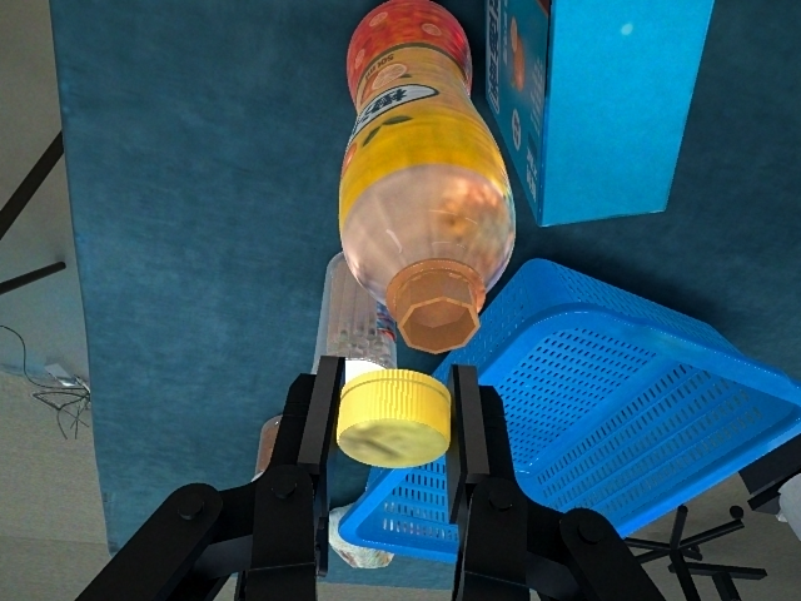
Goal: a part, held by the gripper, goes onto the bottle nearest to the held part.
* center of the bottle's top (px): (439, 326)
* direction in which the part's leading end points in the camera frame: [0.03, -0.76, 0.64]
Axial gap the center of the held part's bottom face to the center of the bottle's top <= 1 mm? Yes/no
no
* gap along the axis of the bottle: 23 mm
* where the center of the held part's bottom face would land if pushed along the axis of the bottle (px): (392, 337)
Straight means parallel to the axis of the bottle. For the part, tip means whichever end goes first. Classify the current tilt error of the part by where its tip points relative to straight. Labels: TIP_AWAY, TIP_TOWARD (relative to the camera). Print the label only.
TIP_TOWARD
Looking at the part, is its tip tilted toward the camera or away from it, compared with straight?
toward
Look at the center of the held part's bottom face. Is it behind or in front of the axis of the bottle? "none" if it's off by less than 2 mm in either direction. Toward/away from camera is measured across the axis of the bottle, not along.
behind
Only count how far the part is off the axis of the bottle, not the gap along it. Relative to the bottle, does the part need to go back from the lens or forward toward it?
Forward toward the lens, 3 mm.
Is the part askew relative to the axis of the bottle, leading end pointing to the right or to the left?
right
